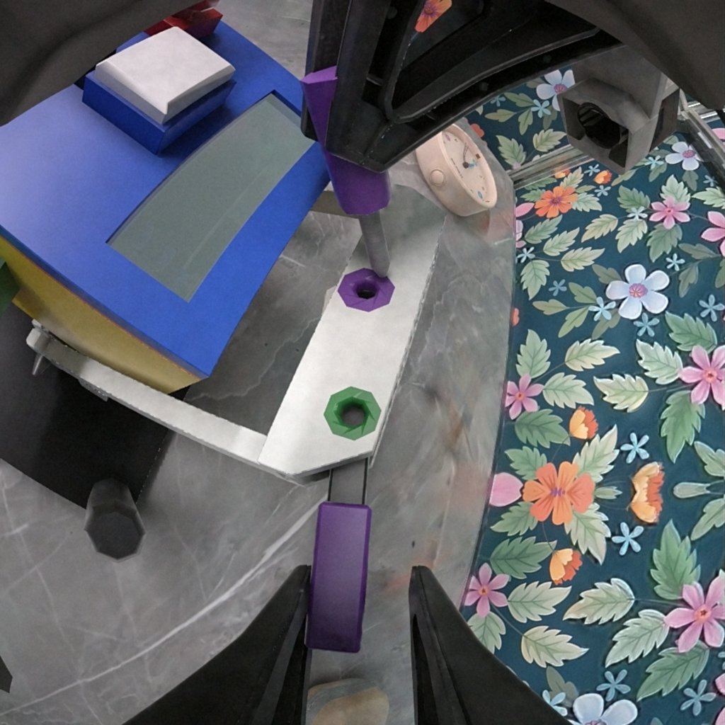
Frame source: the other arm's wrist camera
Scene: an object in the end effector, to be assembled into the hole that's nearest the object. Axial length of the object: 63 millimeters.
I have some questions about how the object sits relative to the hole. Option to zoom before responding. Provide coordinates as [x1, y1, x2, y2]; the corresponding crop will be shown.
[320, 200, 440, 320]
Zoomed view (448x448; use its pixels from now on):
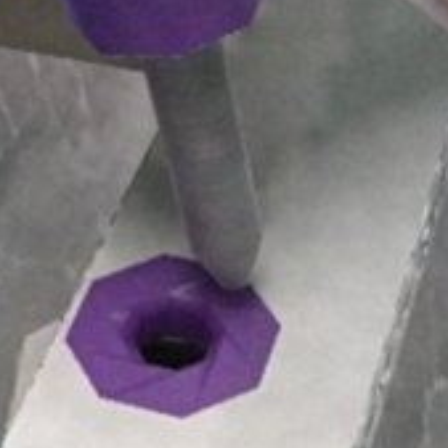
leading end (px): (235, 280)
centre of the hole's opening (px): (173, 331)
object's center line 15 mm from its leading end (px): (204, 144)
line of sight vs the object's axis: 45°
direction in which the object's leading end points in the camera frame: [0.20, 0.50, 0.84]
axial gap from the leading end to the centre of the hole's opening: 0.41 cm
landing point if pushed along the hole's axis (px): (233, 311)
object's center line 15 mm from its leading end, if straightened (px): (241, 148)
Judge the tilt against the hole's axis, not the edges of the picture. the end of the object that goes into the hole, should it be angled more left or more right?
left
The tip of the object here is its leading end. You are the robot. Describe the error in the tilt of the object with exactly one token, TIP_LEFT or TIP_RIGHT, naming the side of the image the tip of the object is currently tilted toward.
TIP_RIGHT
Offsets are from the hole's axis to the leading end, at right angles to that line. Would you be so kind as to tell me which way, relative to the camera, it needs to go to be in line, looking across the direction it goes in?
Toward the camera
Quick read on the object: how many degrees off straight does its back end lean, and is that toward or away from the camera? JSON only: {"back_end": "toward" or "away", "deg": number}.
{"back_end": "away", "deg": 2}
